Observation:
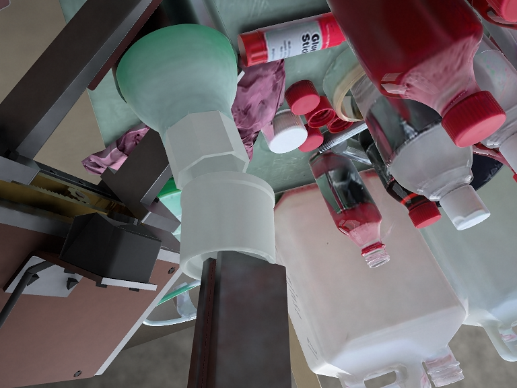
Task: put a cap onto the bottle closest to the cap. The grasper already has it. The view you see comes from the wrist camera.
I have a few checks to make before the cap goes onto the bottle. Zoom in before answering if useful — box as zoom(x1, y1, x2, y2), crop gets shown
zoom(140, 110, 310, 280)
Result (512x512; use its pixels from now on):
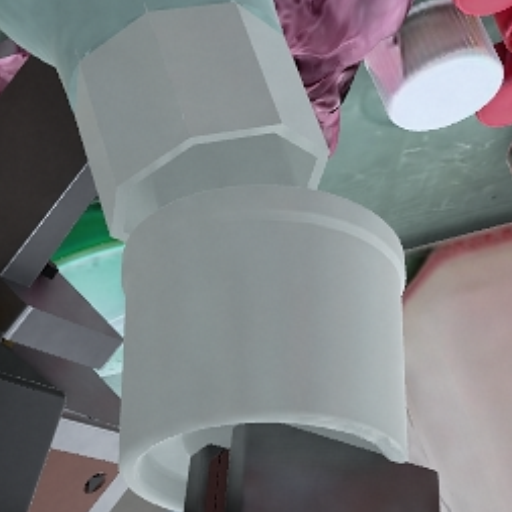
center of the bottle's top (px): (220, 194)
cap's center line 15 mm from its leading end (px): (264, 376)
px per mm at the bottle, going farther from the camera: 4.5
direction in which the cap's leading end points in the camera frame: [-0.04, -0.85, 0.52]
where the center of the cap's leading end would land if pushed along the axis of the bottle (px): (247, 205)
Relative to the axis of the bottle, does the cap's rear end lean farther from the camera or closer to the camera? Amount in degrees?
closer, 5.8 degrees
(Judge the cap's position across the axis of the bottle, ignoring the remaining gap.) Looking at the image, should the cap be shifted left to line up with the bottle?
Yes
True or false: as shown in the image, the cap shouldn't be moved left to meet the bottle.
False
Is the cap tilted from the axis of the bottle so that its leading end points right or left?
right
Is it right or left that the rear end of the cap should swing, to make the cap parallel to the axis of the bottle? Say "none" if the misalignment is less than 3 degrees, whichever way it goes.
right
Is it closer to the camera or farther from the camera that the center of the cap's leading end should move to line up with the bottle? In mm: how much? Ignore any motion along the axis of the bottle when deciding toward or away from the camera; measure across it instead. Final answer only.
closer, 4.3 mm
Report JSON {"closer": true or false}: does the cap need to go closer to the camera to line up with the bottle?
{"closer": true}
